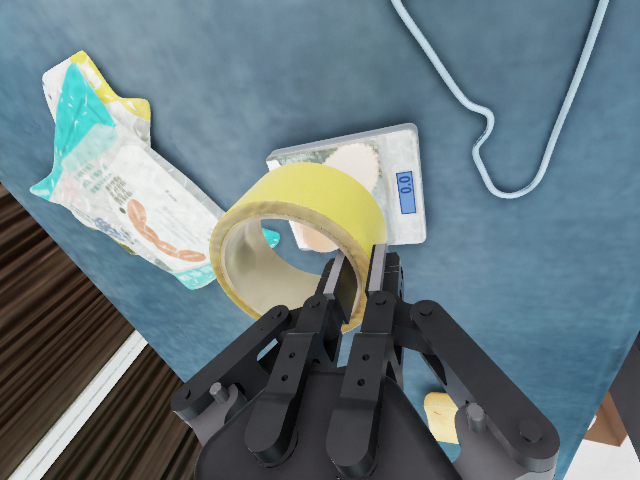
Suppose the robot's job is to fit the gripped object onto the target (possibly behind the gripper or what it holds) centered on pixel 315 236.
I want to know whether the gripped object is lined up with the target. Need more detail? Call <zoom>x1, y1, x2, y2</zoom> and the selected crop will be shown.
<zoom>210, 110, 430, 330</zoom>
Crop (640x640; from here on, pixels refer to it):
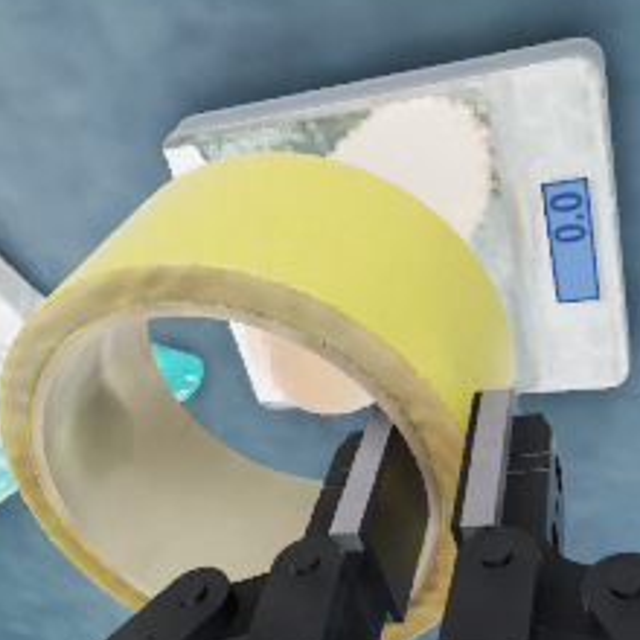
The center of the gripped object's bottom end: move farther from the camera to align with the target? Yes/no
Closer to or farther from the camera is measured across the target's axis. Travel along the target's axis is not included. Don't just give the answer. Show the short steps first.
Leading end at (301, 352), target at (308, 367)
Gap along the axis ≈ 12.2 mm
Pushed straight on, it lands at (314, 323)
Its miss has a component of 42.6 px closer to the camera
Scale that way ≈ 2.96 px/mm
Offset = 42.6 / 2.96 = 14.4 mm
Final answer: yes
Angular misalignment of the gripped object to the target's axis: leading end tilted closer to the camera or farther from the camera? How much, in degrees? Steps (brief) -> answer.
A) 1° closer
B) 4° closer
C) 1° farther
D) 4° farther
Leading end at (301, 352)
50 mm back along its center line: (231, 485)
If it were straight, that would be at (235, 497)
The difference has a component of 10.0 px closer to the camera
At about 3.2 px/mm, that's 10.0 / 3.2 = 3.1 mm
Its back end leans asin(3.1 / 50) = 4° that way, so its leading end points farther from the camera
Final answer: D
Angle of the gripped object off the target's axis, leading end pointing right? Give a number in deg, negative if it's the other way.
2
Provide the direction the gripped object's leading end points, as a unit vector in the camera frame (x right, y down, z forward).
[0.27, -0.56, 0.79]
